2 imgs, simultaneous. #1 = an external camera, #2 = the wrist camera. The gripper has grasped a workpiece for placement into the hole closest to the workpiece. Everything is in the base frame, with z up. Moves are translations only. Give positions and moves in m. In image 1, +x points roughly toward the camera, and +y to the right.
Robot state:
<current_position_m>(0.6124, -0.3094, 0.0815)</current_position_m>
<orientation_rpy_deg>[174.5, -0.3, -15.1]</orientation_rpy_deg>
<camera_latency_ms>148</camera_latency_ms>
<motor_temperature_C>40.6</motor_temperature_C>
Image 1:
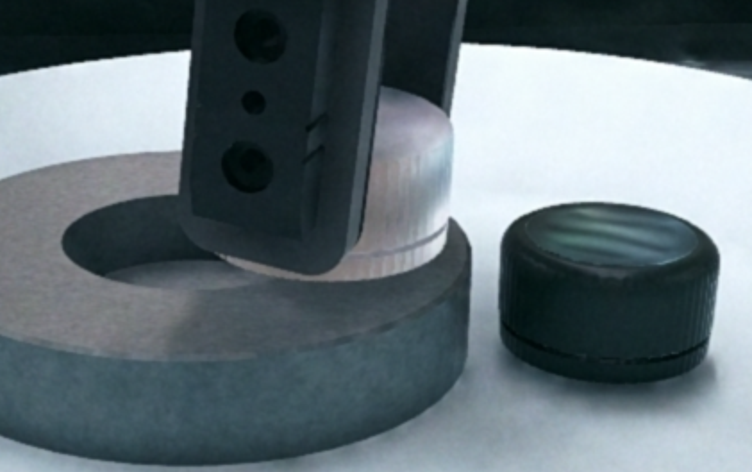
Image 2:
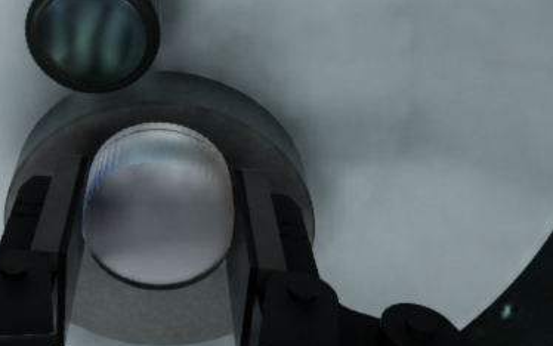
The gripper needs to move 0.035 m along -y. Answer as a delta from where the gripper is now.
(0.0000, -0.0350, 0.0000)
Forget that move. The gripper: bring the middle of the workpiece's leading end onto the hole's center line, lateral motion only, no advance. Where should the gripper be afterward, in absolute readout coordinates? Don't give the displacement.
(0.6083, -0.3277, 0.0815)
